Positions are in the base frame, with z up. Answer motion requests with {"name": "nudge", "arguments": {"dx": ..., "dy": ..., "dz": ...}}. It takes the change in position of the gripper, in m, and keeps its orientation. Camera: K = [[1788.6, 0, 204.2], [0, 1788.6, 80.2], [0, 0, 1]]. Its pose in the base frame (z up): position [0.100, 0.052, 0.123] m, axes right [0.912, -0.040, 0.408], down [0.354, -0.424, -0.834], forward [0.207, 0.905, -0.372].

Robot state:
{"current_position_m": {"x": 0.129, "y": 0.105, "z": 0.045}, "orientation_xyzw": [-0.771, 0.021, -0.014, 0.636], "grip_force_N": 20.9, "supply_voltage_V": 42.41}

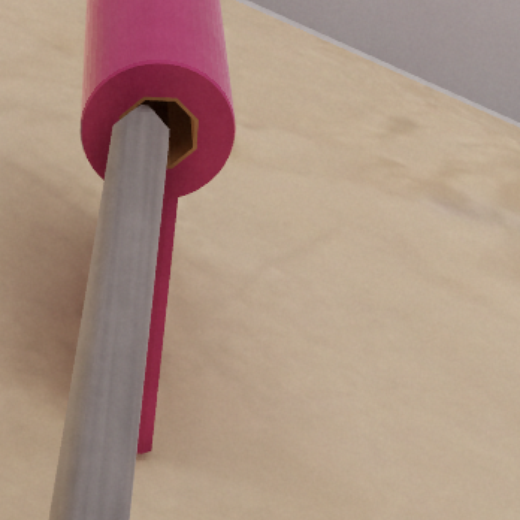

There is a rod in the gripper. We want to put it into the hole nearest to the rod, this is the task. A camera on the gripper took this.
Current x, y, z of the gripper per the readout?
{"x": 0.129, "y": 0.105, "z": 0.045}

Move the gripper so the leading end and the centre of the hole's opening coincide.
{"name": "nudge", "arguments": {"dx": 0.003, "dy": 0.003, "dz": -0.003}}

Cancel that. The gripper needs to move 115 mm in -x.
{"name": "nudge", "arguments": {"dx": -0.115, "dy": 0.000, "dz": 0.000}}
